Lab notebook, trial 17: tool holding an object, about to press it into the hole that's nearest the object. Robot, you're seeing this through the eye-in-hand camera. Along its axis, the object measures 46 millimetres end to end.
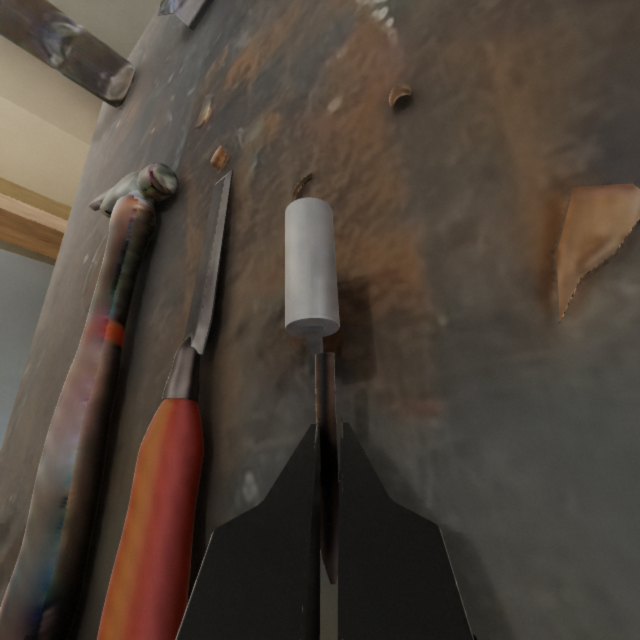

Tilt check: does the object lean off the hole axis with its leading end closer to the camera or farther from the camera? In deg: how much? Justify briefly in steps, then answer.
If it were straight, the object would be seen about 72° from end-on
It's seen about 74° from end-on
Its rear end leans 74 - 72 = 2° farther from the camera, so its leading end points closer to the camera
Answer: 2 degrees closer
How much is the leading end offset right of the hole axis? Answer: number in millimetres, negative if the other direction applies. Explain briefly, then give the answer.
Leading end at (324, 353), hole at (312, 328)
Gap along the axis ≈ 4.3 mm
Pushed straight in, it lands at (323, 336)
Its miss has a component of 11.0 px right
Scale that way ≈ 4.23 px/mm
Offset = 11.0 / 4.23 = 2.6 mm
Answer: 2.6
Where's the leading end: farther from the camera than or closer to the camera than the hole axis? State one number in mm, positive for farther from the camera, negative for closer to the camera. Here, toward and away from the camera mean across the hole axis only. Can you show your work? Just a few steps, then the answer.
Leading end at (324, 353), hole at (312, 328)
Gap along the axis ≈ 4.3 mm
Pushed straight in, it lands at (323, 336)
Its miss has a component of 8.5 px farther from the camera
Scale that way ≈ 1.53 px/mm
Offset = 8.5 / 1.53 = 5.6 mm
Answer: 5.6
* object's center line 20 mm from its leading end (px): (328, 441)
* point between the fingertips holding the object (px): (328, 419)
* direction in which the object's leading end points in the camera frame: [-0.03, -0.93, 0.37]
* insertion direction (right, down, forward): [-0.04, -0.92, 0.39]
